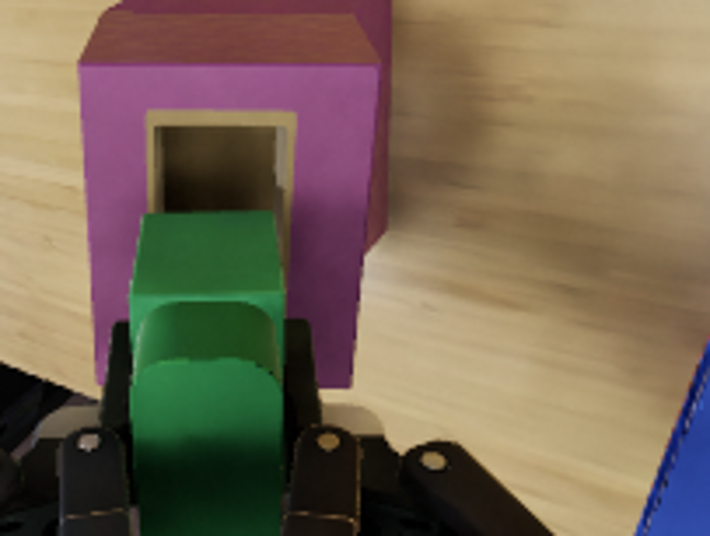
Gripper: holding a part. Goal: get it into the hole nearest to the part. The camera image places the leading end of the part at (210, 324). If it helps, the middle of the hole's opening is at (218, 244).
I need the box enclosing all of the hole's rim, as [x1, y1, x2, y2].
[153, 125, 288, 349]
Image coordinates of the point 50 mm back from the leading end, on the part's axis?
(209, 460)
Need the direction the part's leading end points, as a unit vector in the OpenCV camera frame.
[0.03, -0.44, 0.90]
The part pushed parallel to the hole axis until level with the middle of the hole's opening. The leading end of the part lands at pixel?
(210, 300)
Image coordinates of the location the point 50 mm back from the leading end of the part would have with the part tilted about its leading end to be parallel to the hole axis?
(209, 460)
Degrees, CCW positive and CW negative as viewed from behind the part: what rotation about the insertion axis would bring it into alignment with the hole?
-2°
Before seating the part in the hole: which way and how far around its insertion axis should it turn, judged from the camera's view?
clockwise 2°
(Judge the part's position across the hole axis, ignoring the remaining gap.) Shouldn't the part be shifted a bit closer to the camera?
Yes
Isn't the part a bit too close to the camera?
No
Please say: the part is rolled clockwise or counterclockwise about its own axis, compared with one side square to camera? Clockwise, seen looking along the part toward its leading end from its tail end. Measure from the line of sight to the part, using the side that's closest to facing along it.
counterclockwise
